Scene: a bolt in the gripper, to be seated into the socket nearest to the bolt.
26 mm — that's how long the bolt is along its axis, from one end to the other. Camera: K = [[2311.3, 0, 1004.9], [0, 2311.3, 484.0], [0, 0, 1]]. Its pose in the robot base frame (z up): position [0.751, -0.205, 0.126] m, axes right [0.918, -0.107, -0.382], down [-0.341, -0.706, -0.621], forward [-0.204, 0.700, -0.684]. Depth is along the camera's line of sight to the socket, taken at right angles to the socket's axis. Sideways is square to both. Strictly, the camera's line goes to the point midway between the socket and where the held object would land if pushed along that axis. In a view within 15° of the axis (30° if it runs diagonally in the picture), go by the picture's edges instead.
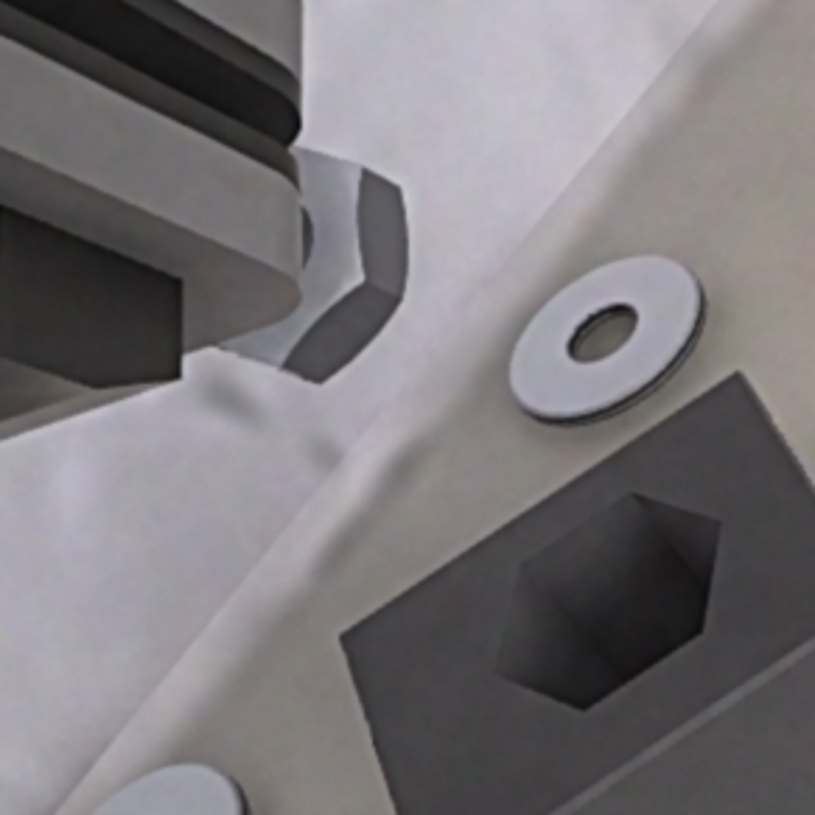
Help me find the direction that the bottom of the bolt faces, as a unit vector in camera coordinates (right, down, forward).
[0.45, 0.25, 0.86]
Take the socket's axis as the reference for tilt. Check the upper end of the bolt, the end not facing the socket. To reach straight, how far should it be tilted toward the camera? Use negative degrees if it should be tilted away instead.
-15°
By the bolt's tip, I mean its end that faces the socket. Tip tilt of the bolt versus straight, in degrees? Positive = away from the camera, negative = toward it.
+15°
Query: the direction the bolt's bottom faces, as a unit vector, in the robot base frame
[0.15, 0.37, -0.92]
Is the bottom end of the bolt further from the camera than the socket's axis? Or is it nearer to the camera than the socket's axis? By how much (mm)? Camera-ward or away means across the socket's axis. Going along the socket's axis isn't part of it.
further, 2 mm
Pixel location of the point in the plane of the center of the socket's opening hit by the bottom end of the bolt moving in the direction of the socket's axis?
(591, 585)
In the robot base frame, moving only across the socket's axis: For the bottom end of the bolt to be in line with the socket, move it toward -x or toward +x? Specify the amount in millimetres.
+x, 1 mm
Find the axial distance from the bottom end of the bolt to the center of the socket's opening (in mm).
29 mm
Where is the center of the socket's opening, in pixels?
(607, 597)
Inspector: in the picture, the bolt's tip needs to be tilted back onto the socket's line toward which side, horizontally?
Left
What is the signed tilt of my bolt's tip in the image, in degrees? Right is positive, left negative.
18°
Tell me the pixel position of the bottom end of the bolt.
(326, 276)
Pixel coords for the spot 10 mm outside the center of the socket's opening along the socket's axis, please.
(524, 499)
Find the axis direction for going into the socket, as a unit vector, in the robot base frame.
[0.00, 0.00, -1.00]
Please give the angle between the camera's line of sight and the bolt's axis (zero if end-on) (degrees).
48°
